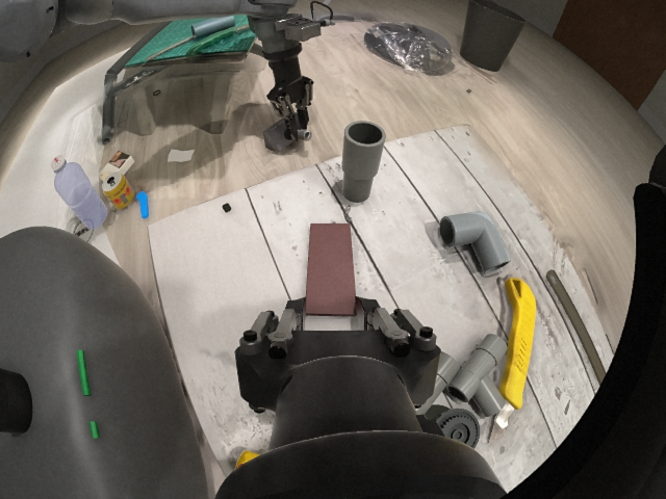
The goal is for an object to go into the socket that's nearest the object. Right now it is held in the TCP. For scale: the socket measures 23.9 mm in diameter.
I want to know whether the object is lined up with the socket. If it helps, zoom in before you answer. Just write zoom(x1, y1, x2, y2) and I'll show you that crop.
zoom(240, 80, 350, 190)
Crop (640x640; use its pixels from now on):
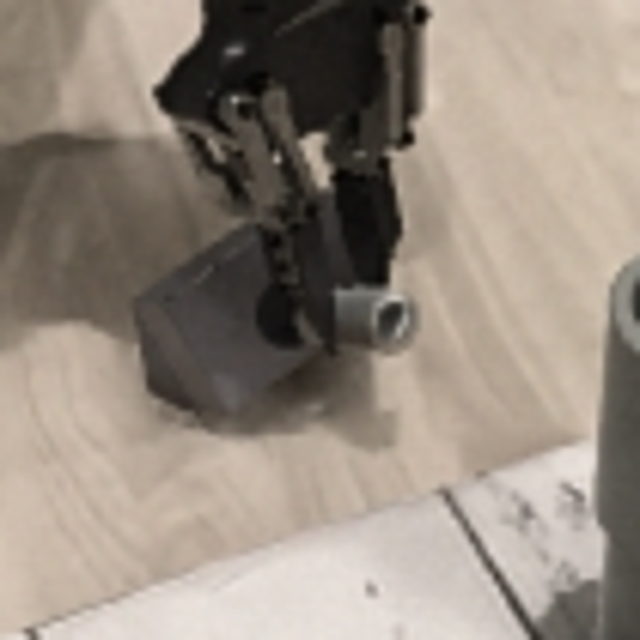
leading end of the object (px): (318, 315)
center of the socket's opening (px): (289, 313)
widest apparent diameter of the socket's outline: 64 px
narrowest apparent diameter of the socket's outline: 58 px
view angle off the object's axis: 39°
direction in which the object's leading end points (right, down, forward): [-0.72, -0.34, 0.61]

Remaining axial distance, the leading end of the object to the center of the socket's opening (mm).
Can't tell exactly from this far: probably 0 to 30 mm. A closer look would help.
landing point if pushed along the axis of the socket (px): (298, 313)
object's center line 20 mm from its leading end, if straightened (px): (344, 318)
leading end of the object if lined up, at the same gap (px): (309, 316)

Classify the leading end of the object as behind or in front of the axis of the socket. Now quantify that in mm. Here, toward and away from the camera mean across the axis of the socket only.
Unclear from this view: probably between 5.0 mm in front and 6.0 mm behind. A closer look or another angle would help.

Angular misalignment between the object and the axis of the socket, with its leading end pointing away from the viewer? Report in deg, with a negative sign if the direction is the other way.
-11

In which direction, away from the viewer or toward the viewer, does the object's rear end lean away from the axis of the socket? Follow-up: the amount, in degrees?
11° away
